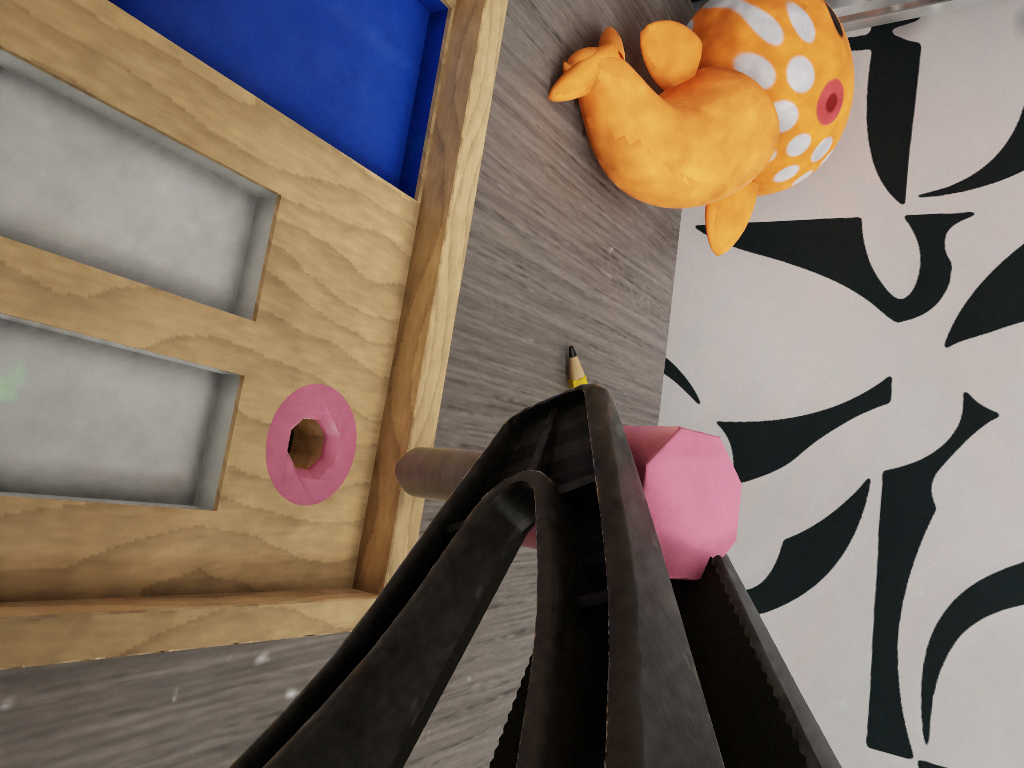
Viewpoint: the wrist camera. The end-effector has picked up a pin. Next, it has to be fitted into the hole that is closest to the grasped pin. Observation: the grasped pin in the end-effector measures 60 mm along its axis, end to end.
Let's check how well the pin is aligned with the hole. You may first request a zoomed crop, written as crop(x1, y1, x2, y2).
crop(220, 250, 550, 580)
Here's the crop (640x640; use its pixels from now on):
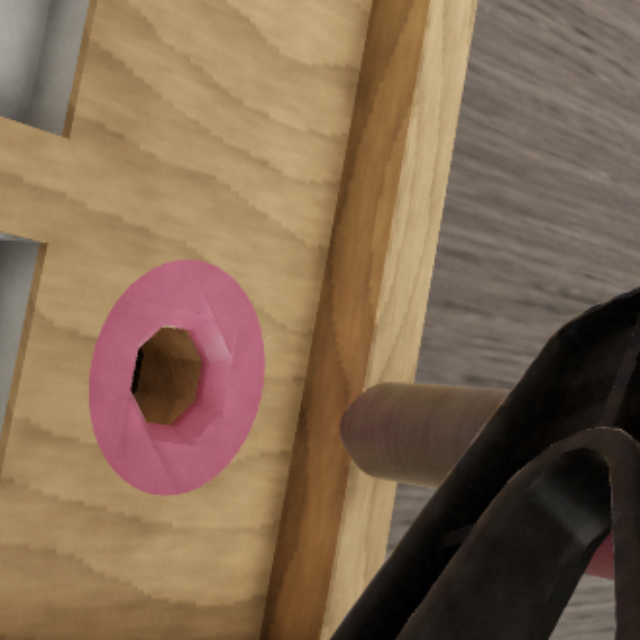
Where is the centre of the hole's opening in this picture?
(182, 377)
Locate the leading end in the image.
(365, 427)
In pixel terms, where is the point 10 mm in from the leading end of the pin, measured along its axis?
(426, 435)
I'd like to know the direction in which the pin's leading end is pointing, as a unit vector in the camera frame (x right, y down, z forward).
[-0.59, 0.03, 0.81]
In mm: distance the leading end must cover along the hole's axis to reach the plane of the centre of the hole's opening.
22.9 mm
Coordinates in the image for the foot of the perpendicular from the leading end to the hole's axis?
(375, 404)
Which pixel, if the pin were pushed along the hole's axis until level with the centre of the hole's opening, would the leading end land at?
(172, 398)
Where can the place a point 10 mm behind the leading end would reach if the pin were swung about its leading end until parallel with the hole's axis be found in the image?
(461, 442)
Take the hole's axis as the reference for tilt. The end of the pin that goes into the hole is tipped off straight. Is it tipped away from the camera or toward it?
away
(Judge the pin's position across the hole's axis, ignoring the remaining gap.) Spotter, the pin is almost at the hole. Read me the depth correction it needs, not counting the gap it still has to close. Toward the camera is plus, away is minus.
-0.8 mm
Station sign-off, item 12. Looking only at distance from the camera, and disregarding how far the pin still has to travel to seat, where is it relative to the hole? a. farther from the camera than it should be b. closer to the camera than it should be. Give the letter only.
b
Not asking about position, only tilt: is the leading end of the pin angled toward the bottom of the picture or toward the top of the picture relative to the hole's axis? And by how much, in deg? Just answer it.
Down, 1°
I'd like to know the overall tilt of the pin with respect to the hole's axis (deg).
23°
